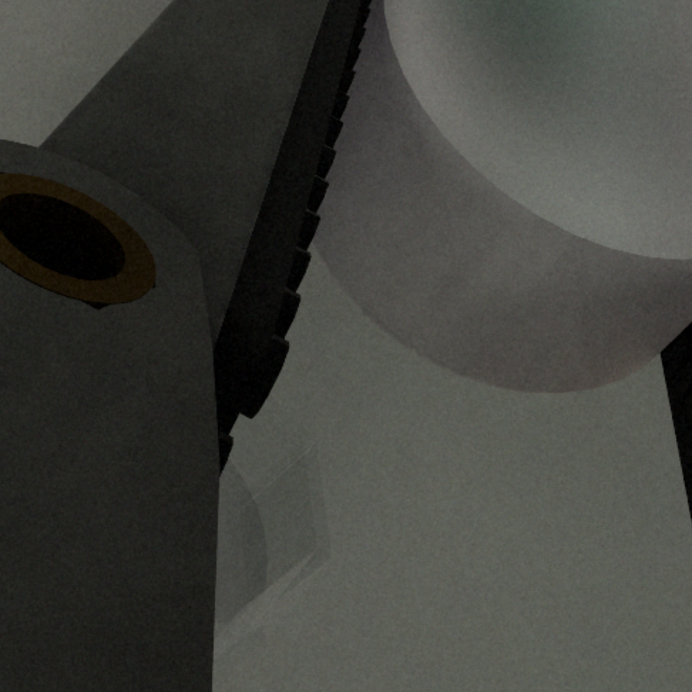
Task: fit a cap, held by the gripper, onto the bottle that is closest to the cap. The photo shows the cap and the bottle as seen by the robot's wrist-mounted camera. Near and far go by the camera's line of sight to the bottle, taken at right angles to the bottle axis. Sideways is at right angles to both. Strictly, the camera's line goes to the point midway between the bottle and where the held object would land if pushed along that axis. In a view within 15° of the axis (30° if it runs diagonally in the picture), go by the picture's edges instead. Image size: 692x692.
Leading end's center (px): (483, 204)
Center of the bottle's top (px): (191, 485)
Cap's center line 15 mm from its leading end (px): (577, 85)
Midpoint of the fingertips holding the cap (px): (525, 105)
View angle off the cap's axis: 44 degrees
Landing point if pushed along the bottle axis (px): (250, 422)

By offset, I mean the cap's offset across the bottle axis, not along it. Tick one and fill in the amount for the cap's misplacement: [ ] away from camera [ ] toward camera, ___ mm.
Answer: Away from camera, 9.2 mm

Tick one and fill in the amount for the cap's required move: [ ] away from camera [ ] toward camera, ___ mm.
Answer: Toward camera, 9.2 mm

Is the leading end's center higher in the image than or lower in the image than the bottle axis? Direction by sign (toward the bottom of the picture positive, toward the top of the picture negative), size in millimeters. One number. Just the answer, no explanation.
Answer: -0.5

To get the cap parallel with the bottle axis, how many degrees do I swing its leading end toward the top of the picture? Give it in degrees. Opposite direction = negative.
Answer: 6

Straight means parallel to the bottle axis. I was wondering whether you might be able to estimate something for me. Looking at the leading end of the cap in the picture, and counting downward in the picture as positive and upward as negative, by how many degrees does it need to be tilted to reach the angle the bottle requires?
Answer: -6°

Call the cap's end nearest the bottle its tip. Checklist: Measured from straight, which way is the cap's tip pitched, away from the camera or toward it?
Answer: The tip is pitched 6° away from the camera.
